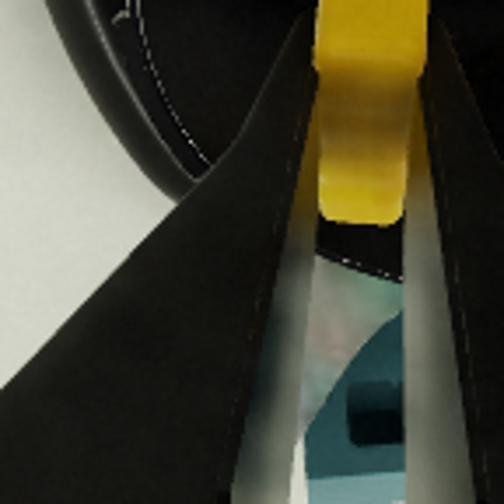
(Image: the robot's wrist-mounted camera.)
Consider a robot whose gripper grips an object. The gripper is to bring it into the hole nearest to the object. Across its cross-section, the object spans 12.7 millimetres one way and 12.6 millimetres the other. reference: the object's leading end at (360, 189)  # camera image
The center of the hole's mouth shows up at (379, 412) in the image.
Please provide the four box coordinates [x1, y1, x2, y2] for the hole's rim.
[344, 378, 414, 447]
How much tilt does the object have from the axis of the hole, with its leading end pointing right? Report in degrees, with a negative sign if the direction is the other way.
0
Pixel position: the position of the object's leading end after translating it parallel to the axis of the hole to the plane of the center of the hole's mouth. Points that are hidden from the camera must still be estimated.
(348, 376)
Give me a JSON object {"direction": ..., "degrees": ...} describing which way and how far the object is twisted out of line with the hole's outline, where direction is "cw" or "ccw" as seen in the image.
{"direction": "cw", "degrees": 8}
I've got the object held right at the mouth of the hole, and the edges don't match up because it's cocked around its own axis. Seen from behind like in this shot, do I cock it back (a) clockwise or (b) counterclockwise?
b
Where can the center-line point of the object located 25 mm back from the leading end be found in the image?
(364, 117)
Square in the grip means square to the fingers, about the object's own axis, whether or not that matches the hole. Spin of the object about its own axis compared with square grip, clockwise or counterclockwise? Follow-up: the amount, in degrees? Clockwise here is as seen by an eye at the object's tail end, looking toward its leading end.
1° clockwise
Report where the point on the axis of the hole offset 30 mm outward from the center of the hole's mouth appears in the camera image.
(385, 374)
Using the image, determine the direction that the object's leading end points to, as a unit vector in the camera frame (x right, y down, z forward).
[-0.05, 0.40, 0.92]
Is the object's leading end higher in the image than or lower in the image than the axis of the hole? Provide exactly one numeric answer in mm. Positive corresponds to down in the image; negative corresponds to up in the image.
-7.7
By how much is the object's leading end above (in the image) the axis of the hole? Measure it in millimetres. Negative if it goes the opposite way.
7.7
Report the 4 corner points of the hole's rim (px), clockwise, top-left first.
(344, 383), (407, 378), (414, 442), (349, 447)
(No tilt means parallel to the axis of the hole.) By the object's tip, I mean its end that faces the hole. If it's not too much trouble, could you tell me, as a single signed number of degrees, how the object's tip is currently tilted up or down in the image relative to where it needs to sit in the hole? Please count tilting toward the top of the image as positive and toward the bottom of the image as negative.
+3°
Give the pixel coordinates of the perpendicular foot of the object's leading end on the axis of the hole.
(407, 240)
